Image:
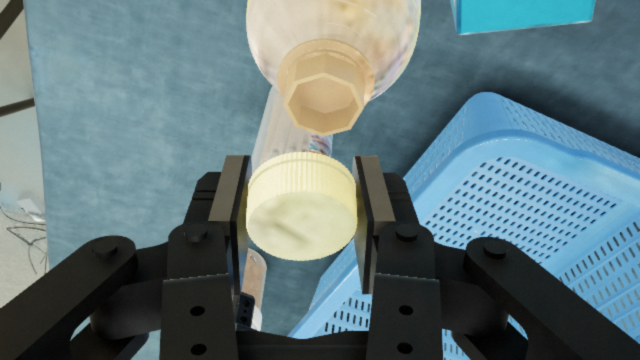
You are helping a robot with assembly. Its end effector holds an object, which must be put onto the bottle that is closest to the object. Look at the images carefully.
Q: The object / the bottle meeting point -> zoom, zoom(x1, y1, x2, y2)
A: zoom(180, 30, 440, 290)
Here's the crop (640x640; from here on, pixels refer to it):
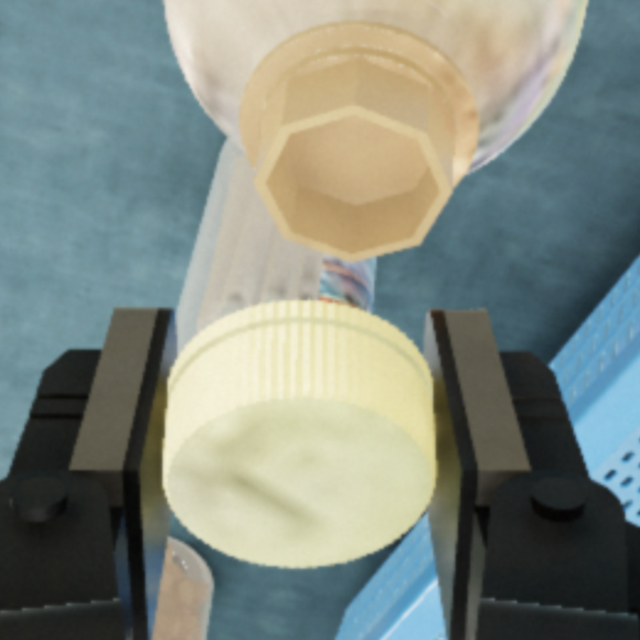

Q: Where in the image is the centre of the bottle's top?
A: (352, 188)

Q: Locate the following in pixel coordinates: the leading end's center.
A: (300, 396)

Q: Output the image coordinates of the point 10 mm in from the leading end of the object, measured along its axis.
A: (301, 462)

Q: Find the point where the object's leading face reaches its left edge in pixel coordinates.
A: (166, 392)

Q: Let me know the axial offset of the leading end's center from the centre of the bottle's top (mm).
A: 31 mm

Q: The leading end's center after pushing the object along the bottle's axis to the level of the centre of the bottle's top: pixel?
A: (318, 224)

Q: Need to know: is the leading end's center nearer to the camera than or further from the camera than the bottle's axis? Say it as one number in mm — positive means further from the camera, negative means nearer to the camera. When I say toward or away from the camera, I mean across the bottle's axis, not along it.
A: 6

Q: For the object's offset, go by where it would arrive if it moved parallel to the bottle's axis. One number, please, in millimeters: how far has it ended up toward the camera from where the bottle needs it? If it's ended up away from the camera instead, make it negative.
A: -6 mm

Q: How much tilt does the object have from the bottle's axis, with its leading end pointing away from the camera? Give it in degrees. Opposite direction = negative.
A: 1

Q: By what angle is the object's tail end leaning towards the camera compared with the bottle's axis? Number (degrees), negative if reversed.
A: 1

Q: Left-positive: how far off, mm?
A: 4 mm

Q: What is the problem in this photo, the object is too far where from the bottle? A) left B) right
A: A
